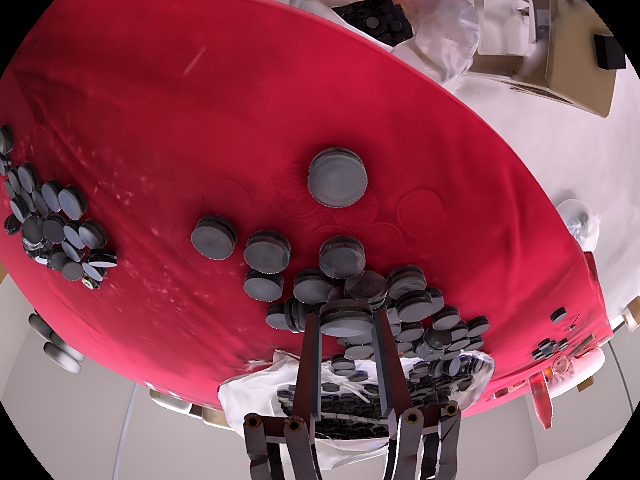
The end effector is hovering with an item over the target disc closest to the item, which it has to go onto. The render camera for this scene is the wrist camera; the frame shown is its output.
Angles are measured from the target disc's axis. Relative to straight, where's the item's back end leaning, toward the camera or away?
It's leaning away from the camera.

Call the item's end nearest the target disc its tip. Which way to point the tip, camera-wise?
Away from the camera.

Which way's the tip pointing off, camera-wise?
Toward the camera.

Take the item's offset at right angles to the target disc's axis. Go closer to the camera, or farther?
Closer.
